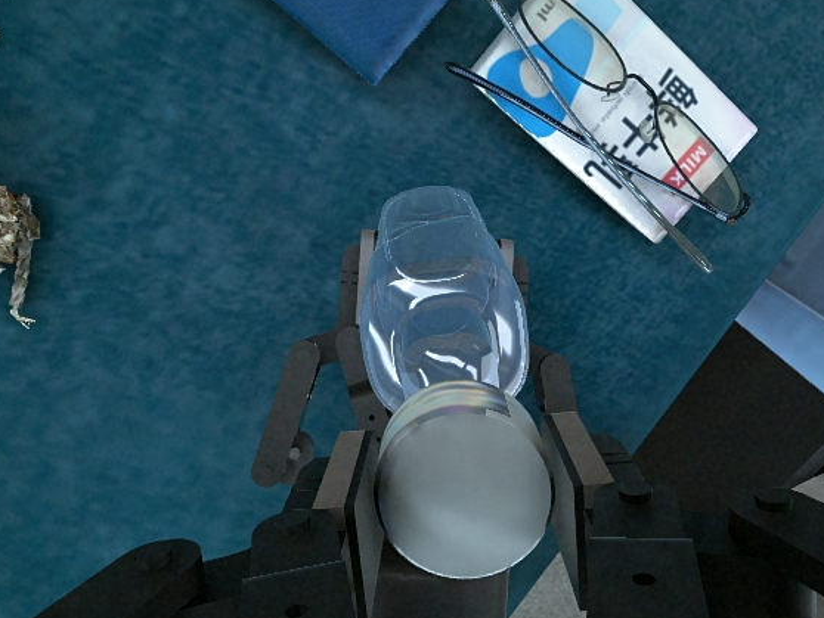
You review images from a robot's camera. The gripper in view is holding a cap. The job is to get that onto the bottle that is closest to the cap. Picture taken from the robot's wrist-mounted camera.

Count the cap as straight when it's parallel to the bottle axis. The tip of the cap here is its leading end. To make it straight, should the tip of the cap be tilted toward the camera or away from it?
The tip should be tilted 7° toward the camera.

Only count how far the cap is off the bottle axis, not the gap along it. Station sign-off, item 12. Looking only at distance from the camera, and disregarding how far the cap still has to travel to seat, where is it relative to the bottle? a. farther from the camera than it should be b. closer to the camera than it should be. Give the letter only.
b

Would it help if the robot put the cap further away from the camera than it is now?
Yes

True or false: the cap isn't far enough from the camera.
True
